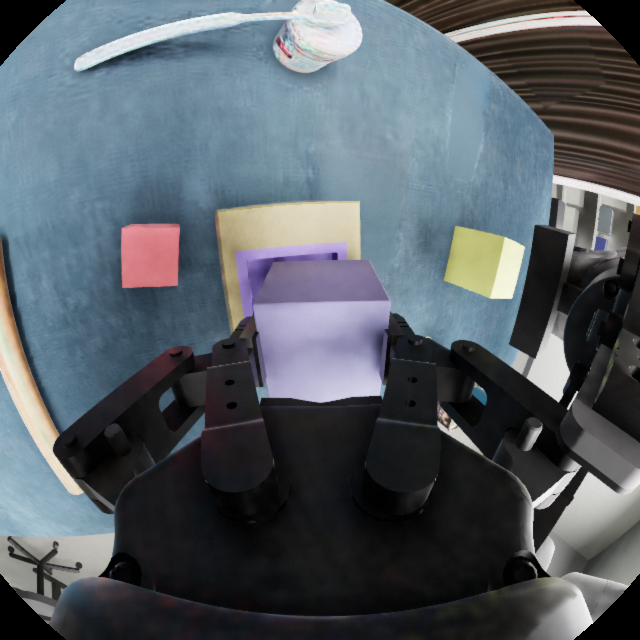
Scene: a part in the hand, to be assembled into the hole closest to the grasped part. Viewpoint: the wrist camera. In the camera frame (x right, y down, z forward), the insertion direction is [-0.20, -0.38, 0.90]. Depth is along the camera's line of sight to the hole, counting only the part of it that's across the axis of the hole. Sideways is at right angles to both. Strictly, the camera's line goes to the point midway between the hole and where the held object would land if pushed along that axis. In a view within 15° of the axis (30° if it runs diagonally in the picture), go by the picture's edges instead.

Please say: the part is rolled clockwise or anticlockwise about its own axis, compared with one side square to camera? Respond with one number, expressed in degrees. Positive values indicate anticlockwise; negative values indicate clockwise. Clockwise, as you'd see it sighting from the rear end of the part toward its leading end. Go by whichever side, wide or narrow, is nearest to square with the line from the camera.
1
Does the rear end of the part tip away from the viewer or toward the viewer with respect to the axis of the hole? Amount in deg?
1° away
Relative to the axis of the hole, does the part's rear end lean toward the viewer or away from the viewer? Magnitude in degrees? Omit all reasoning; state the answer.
1° away
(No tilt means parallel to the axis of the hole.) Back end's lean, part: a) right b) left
b
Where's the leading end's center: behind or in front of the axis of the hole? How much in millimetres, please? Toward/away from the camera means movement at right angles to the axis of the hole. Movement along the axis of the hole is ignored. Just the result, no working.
5.8 mm behind
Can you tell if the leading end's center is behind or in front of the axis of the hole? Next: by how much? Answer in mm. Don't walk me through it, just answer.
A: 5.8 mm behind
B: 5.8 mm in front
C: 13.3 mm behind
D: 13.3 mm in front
A
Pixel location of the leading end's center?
(322, 303)
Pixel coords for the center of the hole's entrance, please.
(295, 299)
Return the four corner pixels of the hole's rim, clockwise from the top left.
(246, 260), (337, 252), (339, 333), (257, 343)
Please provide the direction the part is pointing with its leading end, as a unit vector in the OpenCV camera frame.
[0.00, -0.49, 0.87]
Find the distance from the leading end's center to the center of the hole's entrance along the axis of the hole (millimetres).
10.0
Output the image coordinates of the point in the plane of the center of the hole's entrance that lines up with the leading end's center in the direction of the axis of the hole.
(318, 297)
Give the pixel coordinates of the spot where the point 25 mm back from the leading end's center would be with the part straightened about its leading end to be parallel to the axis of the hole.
(333, 320)
